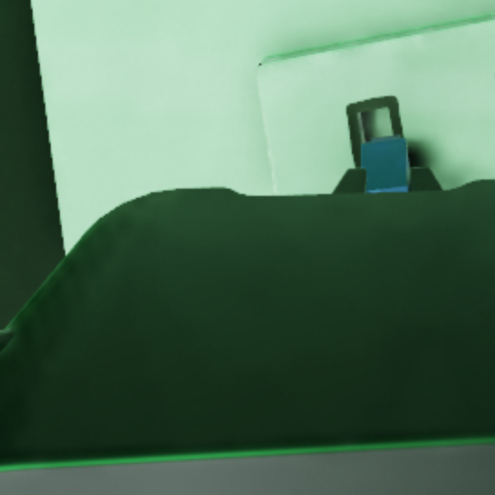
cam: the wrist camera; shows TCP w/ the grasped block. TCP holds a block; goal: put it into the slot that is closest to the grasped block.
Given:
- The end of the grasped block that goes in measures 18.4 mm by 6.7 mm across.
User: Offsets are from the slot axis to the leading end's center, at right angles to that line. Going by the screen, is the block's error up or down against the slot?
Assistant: The error is down on the screen.

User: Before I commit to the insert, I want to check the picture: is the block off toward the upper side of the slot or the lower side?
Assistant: It's off toward the lower side in the picture.

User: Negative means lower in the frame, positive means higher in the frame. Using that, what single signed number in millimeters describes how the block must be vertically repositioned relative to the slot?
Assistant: +4.8 mm

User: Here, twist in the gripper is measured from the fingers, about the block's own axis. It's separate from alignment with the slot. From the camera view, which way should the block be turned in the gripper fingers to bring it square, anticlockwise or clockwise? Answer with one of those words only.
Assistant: clockwise

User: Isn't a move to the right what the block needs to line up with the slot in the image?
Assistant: No

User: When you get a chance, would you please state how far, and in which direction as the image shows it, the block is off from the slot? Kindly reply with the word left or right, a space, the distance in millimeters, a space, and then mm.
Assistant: right 2.6 mm

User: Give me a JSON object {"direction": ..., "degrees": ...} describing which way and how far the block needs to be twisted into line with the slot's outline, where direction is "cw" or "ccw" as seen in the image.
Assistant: {"direction": "ccw", "degrees": 3}

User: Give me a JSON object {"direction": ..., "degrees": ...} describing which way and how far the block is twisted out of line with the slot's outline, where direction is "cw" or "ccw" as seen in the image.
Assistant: {"direction": "cw", "degrees": 3}
